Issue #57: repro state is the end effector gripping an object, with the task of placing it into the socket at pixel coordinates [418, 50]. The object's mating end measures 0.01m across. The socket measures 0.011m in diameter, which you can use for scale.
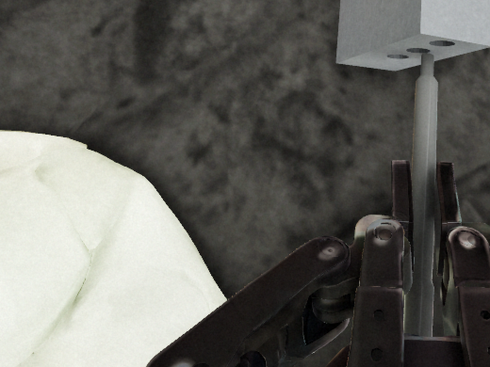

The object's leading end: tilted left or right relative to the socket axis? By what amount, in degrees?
Right, 0.5°

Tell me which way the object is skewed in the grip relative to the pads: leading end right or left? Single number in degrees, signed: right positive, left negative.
+1.7

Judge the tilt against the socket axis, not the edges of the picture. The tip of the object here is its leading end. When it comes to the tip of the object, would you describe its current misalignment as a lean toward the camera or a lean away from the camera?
Away

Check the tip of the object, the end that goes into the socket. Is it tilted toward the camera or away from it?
Away from it

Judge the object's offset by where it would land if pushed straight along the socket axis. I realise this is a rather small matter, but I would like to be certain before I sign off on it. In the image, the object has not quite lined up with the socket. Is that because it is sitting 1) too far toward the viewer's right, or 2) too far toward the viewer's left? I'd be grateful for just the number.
1

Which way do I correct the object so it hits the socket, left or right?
left
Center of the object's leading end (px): (427, 56)
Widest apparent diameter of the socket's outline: 24 px
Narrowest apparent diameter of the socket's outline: 5 px
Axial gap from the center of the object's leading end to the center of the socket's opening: 1.3 mm
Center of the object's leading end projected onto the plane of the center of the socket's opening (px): (427, 53)
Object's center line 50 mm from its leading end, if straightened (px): (424, 166)
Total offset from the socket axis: 7.2 mm
